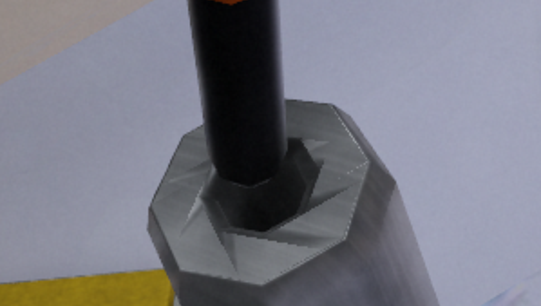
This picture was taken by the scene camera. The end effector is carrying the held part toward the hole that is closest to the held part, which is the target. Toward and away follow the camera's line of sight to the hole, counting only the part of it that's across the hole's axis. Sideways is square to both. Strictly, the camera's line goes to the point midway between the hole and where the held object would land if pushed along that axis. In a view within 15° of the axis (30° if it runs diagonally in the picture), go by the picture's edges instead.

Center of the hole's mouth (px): (258, 183)
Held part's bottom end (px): (249, 170)
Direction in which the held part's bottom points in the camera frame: [0.04, 0.72, 0.69]
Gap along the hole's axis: 2.4 mm
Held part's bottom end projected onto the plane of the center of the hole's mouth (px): (256, 184)
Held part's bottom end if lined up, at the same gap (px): (251, 169)
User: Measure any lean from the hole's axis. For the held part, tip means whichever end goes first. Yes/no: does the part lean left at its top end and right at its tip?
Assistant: no
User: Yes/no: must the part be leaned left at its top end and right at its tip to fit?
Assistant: yes
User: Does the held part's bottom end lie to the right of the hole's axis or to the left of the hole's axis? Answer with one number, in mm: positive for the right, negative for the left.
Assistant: -0.2
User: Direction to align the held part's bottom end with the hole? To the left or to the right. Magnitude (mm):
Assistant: 0.2 mm right
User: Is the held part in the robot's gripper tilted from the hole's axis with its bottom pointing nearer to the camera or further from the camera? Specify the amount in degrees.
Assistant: 6° further
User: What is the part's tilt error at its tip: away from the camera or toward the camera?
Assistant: The tip is off by 6° away from the camera.
